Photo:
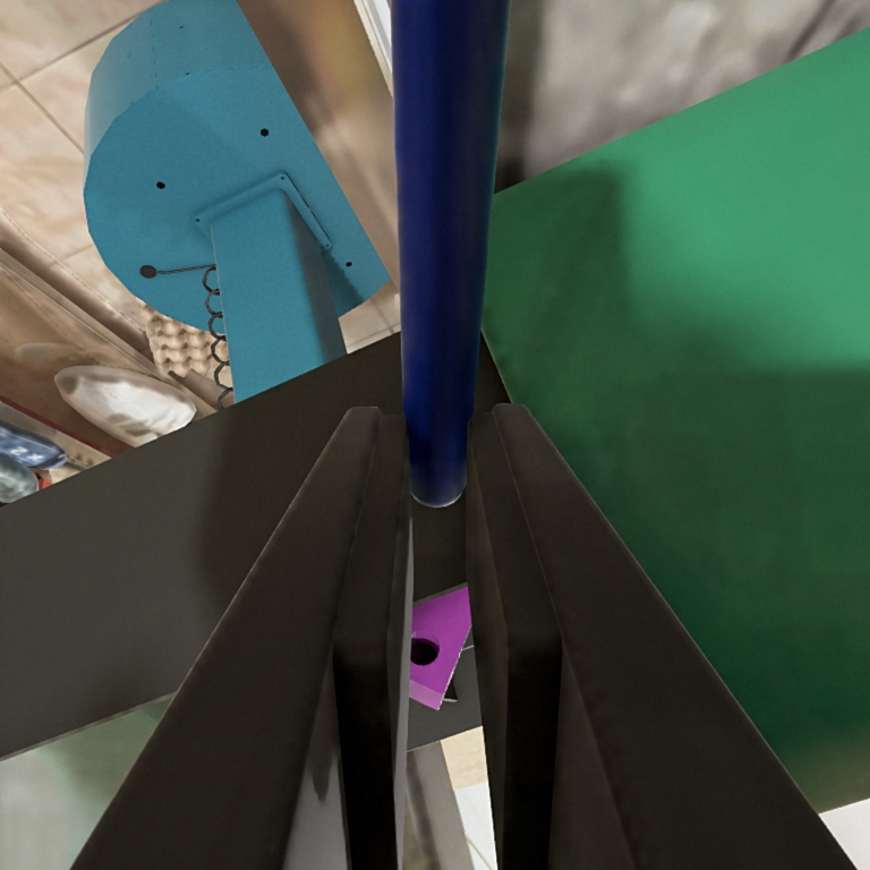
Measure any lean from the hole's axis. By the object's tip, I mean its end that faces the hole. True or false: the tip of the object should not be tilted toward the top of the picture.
False

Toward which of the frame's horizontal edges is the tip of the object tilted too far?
Toward the bottom edge

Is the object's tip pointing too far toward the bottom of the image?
Yes

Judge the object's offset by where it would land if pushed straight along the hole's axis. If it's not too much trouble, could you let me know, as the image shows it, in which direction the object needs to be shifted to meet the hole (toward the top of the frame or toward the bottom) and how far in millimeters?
Toward the top of the frame, 4 mm

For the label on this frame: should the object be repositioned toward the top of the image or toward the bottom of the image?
Top
